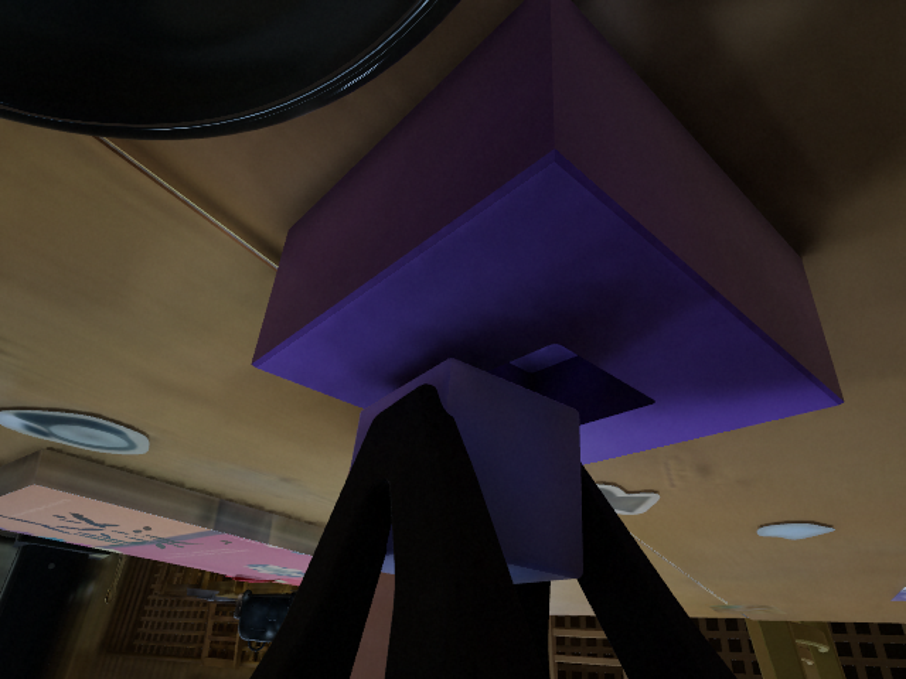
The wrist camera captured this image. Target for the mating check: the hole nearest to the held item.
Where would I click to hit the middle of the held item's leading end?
[465, 408]
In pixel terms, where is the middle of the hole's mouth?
[541, 399]
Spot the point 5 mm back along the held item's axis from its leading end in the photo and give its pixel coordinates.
[463, 435]
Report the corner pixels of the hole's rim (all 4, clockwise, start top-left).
[429, 396], [556, 342], [658, 402], [531, 439]
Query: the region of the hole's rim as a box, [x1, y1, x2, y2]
[429, 342, 658, 439]
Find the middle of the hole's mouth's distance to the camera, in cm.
11.2 cm
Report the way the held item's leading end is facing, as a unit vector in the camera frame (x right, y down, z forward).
[0.09, -0.86, 0.50]
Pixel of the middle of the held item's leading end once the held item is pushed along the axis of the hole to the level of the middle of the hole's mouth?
[467, 383]
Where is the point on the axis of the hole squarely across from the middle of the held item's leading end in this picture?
[541, 423]
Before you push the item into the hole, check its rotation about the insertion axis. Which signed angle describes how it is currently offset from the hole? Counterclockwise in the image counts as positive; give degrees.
+6.4°
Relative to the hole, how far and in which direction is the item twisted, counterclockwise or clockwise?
It's twisted 6.4° counterclockwise.
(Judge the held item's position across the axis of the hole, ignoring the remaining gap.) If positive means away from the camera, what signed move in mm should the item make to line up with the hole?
+6 mm
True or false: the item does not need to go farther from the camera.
False
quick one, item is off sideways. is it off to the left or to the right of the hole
to the left
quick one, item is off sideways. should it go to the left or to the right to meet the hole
to the right
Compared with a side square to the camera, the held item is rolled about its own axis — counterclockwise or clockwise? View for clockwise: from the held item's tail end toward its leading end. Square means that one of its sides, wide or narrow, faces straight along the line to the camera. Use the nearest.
clockwise
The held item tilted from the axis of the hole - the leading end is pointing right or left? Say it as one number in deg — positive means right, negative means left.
1.1
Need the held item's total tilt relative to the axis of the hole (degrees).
1.1°
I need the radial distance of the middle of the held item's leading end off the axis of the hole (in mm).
15 mm
